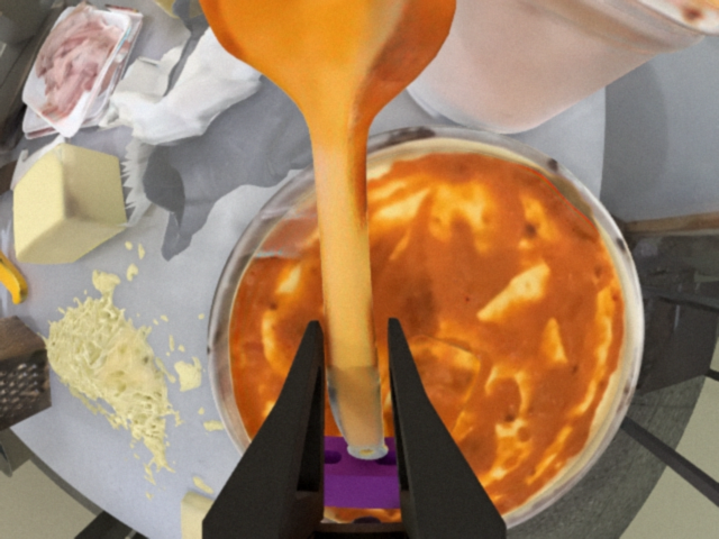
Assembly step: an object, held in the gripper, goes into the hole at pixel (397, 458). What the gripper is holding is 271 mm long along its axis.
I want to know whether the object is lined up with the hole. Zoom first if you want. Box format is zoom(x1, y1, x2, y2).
zoom(260, 300, 460, 500)
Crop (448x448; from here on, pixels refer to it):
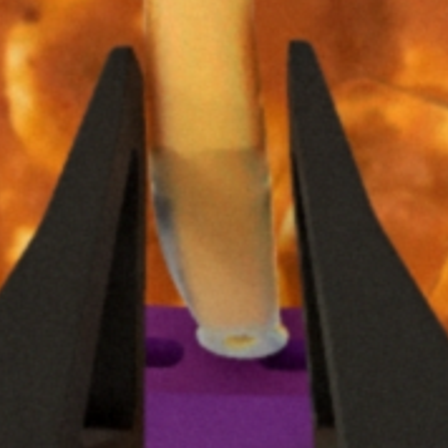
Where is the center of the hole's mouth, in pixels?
[308, 355]
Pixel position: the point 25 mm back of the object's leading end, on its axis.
[238, 310]
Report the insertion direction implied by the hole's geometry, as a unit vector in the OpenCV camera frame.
[0.08, 0.91, 0.41]
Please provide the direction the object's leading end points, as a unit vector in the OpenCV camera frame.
[0.09, 0.84, 0.54]
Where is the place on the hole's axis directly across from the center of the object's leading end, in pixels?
[308, 349]
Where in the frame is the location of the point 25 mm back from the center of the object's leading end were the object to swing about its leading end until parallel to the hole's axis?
[238, 296]
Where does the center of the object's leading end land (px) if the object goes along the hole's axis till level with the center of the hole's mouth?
[245, 358]
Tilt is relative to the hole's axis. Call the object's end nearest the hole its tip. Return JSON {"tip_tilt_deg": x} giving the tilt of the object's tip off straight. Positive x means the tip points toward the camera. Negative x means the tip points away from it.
{"tip_tilt_deg": -9}
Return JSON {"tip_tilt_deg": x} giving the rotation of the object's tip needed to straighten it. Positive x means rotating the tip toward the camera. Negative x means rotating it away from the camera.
{"tip_tilt_deg": 9}
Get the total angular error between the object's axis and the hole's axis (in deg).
9°
